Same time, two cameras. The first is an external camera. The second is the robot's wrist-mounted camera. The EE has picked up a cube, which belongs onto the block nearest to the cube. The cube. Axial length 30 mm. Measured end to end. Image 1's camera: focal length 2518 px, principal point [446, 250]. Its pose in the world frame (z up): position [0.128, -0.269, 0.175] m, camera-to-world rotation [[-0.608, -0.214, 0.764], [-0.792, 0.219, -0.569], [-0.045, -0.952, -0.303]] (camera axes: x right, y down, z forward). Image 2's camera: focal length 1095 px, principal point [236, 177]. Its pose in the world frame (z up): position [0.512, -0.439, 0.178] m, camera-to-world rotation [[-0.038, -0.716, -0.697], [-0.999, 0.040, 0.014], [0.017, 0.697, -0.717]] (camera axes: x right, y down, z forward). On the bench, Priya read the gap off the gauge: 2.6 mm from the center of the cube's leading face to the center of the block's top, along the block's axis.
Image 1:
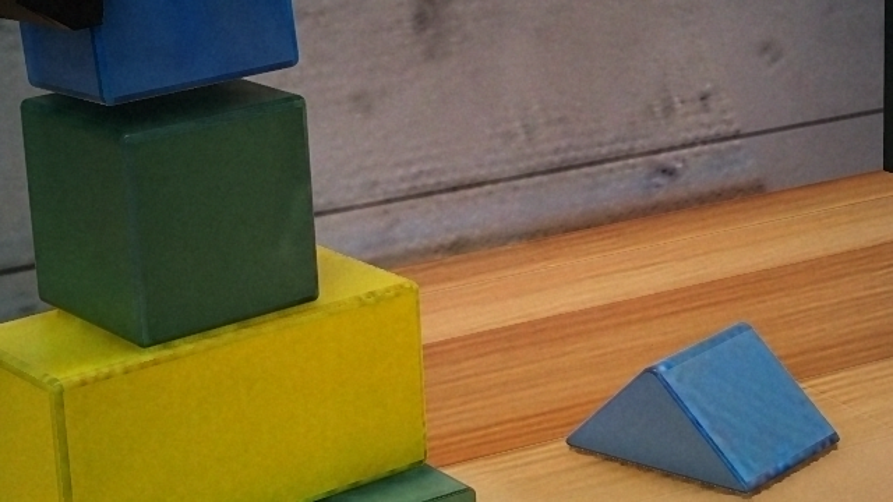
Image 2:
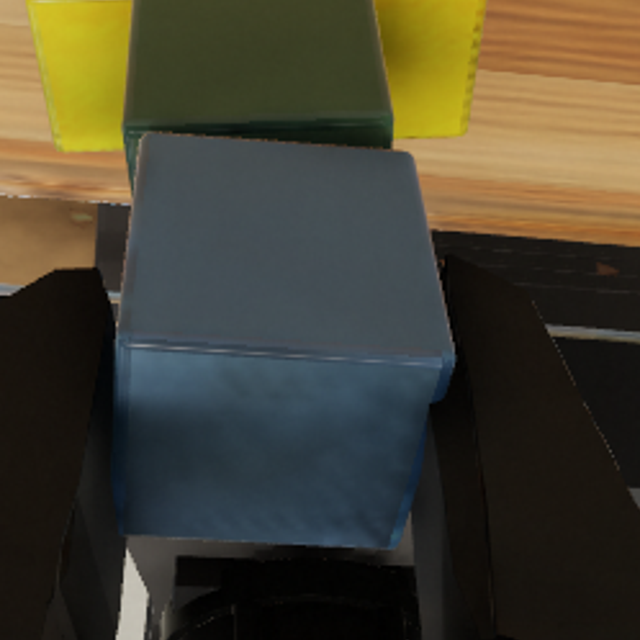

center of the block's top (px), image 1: [161, 96]
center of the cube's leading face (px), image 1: [162, 77]
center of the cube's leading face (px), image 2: [264, 239]
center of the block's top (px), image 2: [261, 219]
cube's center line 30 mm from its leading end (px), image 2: [269, 457]
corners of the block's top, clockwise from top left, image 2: [118, 128], [398, 116], [383, 297], [145, 306]
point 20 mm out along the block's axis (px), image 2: [268, 363]
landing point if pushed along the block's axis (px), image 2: [263, 222]
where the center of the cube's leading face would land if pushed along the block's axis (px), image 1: [164, 96]

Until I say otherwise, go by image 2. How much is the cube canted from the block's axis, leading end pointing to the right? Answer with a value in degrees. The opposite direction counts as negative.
1

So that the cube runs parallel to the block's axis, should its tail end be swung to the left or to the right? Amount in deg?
right, 1°

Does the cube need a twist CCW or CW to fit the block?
It needs a 7° twist CCW.

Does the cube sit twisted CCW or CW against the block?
It sits twisted 7° CW.

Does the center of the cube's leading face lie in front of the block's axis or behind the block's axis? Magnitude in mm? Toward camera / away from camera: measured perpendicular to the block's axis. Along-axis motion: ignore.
behind, 0.4 mm

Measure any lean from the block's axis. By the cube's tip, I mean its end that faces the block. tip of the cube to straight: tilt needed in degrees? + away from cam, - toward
-6°

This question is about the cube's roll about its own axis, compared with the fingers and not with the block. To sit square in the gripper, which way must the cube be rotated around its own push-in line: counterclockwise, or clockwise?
It must be rotated counterclockwise, by 8 degrees.

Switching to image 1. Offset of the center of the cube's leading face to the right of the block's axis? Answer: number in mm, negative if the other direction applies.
0.4
